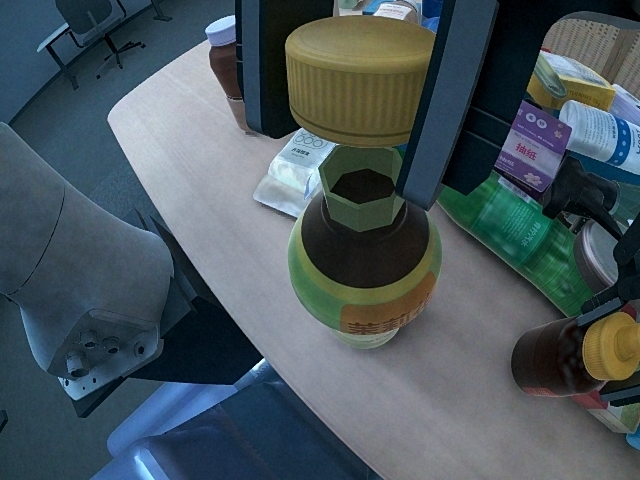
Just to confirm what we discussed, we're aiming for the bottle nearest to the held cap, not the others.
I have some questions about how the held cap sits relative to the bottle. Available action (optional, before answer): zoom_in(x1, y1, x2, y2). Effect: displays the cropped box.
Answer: zoom_in(240, 0, 550, 310)
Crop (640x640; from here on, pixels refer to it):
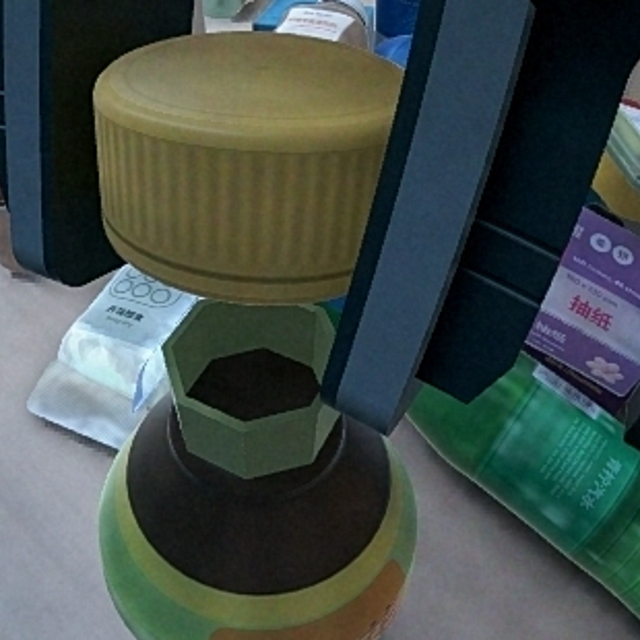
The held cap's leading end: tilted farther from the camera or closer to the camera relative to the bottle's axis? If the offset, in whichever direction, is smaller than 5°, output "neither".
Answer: Closer
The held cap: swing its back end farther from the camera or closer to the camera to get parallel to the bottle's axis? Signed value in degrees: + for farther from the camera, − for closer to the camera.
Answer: -6.4
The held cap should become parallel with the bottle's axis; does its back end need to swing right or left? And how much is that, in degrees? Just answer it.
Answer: 4.0° left
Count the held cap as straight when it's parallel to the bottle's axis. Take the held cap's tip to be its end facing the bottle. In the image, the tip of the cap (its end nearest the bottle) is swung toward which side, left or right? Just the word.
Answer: left
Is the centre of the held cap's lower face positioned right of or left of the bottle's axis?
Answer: Right
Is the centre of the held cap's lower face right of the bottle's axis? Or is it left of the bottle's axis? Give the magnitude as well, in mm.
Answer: 1.4 mm right
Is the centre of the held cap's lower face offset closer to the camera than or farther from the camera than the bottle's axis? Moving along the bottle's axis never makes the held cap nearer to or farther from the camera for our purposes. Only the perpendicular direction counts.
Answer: Closer
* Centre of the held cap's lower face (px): [258, 215]
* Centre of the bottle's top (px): [253, 351]
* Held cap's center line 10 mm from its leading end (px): [261, 129]
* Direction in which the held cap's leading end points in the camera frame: [0.07, 0.54, 0.84]
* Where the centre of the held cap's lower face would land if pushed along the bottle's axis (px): [264, 368]
